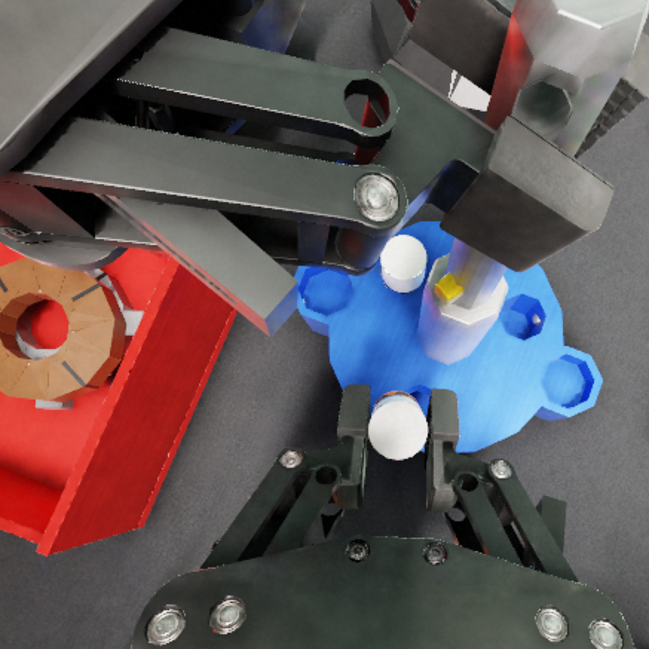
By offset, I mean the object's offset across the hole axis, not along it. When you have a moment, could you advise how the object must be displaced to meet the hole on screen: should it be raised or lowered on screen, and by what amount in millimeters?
Raised, 3.9 mm
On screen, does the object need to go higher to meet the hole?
Yes
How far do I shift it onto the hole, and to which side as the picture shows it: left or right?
9.2 mm to the right
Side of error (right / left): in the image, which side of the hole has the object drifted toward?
Left
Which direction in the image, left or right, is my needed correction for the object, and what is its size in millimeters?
Right, 9.2 mm
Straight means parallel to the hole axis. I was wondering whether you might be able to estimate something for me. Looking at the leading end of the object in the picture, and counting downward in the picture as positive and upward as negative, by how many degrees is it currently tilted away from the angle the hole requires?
-14°
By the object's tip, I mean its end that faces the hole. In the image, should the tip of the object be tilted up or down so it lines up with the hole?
down
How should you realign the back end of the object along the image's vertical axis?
Tilt it up
